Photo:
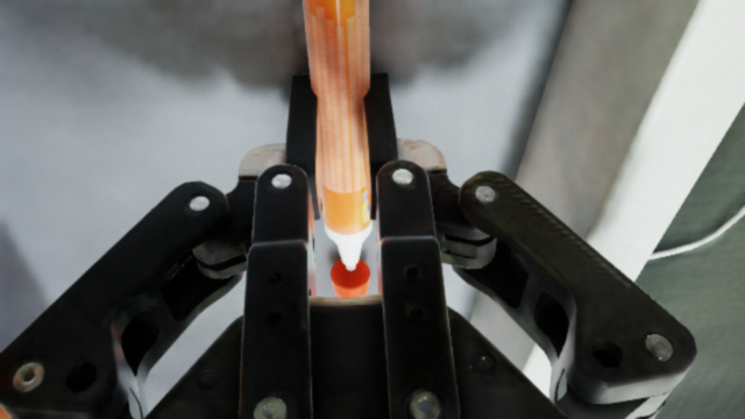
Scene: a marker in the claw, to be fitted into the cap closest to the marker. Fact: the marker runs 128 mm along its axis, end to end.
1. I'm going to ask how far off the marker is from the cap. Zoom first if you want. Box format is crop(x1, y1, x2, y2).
crop(290, 210, 410, 330)
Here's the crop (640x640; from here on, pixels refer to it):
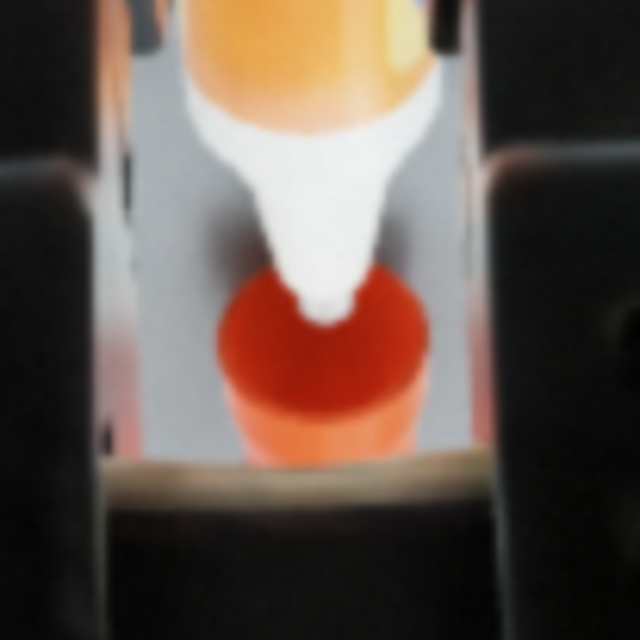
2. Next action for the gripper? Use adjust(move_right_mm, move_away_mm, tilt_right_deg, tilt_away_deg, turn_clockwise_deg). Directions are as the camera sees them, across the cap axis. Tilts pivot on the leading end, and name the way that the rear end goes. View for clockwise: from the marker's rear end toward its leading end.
adjust(-0.4, -1.8, 0, 0, 0)
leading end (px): [326, 308]
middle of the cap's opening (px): [322, 336]
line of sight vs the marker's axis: 36°
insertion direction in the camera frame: [0.01, 0.66, 0.75]
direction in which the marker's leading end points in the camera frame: [0.01, 0.66, 0.75]
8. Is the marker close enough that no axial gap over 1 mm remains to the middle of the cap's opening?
yes
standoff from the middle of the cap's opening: 0.6 mm
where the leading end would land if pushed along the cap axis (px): [326, 314]
